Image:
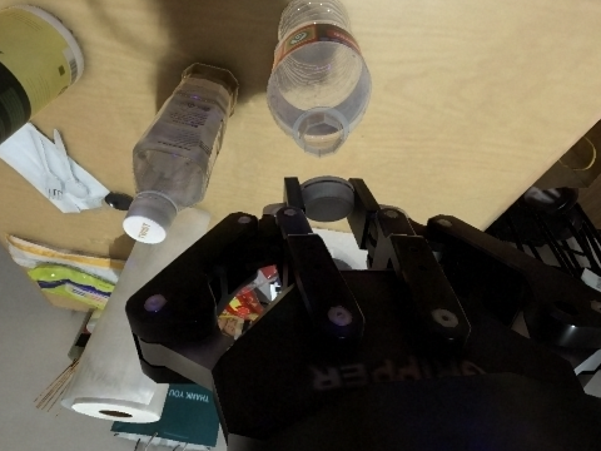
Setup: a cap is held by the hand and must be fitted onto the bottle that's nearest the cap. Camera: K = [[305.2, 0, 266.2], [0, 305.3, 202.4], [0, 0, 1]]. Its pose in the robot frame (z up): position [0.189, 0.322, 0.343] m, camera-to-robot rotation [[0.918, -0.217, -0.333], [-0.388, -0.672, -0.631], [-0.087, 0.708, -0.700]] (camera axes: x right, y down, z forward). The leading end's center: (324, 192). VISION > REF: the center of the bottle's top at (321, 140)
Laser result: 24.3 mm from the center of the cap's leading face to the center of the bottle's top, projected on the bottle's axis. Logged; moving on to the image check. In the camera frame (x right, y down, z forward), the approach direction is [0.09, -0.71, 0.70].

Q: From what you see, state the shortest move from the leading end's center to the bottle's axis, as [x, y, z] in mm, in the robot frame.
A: [3.9, 15.2, 0.0]

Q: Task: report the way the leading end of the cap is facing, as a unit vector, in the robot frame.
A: [-0.01, 0.16, -0.99]

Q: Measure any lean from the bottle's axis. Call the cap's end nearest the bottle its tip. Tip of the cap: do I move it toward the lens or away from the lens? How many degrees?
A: Away from the lens, 9°

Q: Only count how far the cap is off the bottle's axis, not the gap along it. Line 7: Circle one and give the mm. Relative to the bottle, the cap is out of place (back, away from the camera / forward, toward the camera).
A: Back, away from the camera, 15.7 mm

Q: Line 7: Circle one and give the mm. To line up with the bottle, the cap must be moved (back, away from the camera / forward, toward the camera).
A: Forward, toward the camera, 15.7 mm

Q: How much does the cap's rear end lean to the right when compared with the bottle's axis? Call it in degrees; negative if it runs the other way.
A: 2

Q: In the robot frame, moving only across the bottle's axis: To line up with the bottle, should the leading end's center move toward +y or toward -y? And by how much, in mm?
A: 15.2 mm +y

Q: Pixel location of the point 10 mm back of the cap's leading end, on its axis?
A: (326, 207)

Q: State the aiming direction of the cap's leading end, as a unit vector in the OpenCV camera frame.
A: [0.02, -0.81, 0.59]

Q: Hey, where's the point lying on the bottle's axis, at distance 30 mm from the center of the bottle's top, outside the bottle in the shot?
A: (324, 176)

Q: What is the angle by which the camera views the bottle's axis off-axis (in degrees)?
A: 34

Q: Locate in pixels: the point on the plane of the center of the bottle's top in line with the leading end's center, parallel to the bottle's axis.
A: (322, 163)

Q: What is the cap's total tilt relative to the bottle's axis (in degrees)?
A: 9
